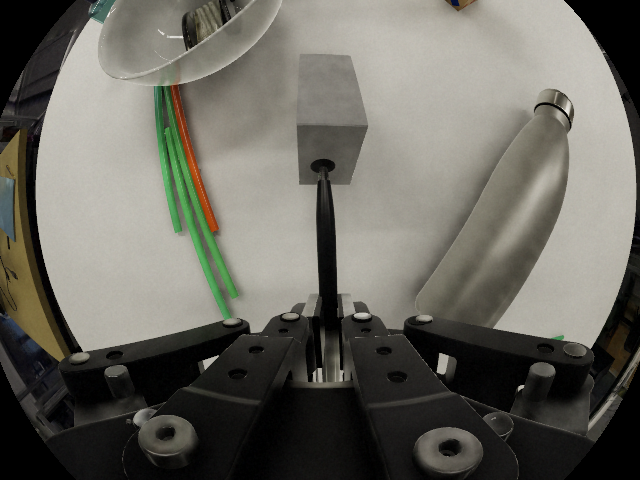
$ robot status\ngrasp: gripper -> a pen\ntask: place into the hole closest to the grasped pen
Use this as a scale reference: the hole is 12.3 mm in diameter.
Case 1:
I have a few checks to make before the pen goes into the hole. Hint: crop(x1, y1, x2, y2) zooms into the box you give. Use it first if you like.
crop(260, 110, 370, 220)
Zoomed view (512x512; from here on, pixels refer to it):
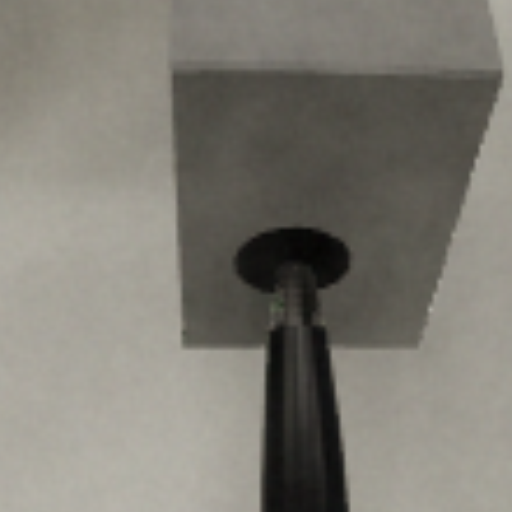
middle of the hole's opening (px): (292, 262)
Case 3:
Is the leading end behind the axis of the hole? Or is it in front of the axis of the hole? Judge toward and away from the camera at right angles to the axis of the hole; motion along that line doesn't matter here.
in front
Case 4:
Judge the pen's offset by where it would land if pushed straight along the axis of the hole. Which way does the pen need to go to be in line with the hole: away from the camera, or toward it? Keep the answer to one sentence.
It needs to go away from the camera.
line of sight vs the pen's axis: 76°
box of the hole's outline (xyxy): [234, 227, 351, 294]
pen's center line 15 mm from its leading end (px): (300, 412)
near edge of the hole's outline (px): (290, 227)
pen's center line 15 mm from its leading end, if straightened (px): (301, 394)
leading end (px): (294, 265)
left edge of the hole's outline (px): (233, 265)
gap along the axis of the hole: 3.2 mm
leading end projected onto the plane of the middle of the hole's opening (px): (293, 240)
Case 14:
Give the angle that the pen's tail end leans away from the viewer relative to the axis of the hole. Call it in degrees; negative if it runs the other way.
21
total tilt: 21°
